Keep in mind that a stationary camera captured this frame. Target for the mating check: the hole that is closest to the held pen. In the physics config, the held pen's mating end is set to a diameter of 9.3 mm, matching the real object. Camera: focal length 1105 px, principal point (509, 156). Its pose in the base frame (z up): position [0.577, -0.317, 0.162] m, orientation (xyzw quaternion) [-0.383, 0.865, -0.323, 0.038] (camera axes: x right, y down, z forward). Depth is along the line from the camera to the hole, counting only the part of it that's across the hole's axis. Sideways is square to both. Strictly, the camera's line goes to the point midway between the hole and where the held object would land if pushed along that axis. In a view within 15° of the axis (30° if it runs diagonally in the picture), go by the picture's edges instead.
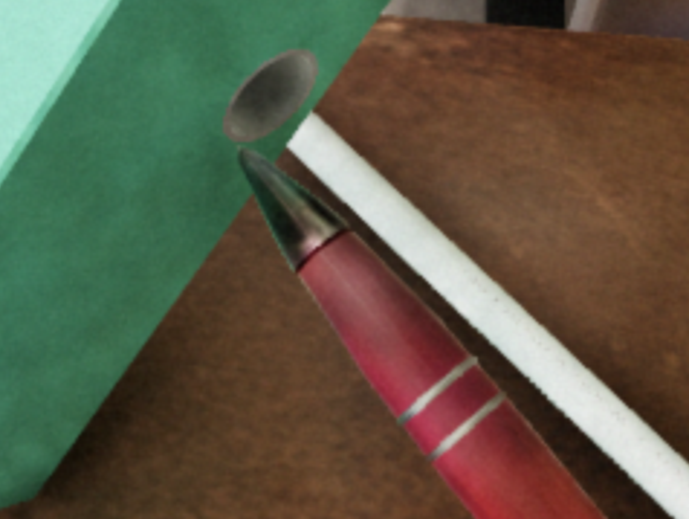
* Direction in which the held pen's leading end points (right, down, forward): [-0.65, -0.75, 0.15]
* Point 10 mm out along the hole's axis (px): (327, 150)
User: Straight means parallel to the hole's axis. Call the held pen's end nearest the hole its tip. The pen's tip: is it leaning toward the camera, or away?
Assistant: toward
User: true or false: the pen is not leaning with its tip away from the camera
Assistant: true
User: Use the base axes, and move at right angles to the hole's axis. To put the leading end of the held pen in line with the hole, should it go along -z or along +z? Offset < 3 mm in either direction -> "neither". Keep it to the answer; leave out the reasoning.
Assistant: +z
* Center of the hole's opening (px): (271, 96)
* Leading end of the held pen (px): (236, 144)
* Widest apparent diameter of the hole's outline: 105 px
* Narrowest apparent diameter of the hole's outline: 52 px
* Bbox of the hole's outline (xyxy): [229, 54, 312, 136]
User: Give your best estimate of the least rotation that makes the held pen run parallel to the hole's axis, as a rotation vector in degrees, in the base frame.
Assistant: [0, 12, 0]
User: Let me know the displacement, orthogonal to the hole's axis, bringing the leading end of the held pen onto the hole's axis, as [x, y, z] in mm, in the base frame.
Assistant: [0.0, -5.2, 5.0]
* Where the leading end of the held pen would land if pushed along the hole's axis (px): (236, 144)
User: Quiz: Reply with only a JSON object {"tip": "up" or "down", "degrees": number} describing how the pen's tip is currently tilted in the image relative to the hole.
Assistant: {"tip": "up", "degrees": 5}
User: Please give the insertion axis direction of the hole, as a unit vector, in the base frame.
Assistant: [1.00, 0.00, 0.00]
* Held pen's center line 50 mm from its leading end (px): (510, 480)
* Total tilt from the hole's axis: 12°
